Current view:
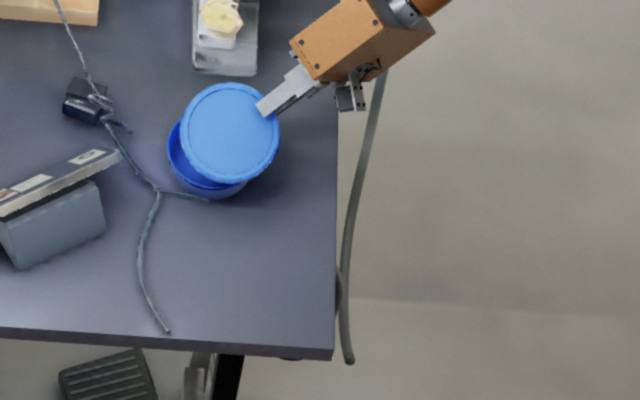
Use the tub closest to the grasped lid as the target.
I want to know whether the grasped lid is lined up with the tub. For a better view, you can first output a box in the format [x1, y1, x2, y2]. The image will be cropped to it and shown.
[90, 40, 330, 280]
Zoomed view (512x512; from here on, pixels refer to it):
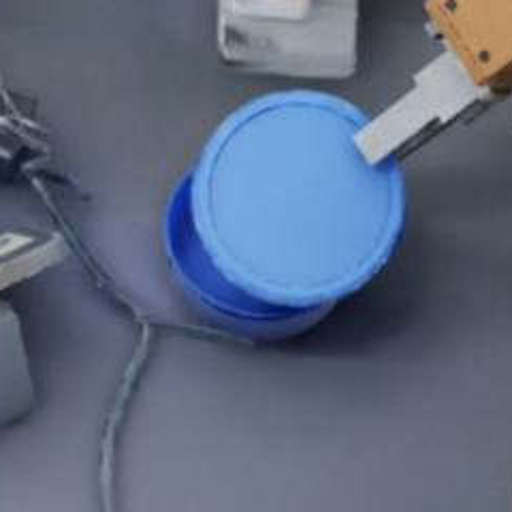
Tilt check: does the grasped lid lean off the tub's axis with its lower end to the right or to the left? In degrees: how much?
2° left
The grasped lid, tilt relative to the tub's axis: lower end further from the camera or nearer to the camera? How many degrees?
11° further
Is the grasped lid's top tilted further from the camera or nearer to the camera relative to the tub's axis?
nearer
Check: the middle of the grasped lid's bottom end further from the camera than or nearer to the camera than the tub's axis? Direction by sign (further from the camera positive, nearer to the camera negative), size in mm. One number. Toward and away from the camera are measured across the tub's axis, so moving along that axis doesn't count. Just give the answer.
3.3
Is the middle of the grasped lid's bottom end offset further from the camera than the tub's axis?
yes
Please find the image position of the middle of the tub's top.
(262, 228)
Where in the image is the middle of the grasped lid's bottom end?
(298, 200)
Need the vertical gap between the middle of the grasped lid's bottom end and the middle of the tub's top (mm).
23.0
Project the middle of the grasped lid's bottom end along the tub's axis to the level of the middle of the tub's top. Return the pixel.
(293, 227)
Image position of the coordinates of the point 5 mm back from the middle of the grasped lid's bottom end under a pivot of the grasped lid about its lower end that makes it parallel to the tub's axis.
(299, 194)
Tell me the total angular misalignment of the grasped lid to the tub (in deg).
11
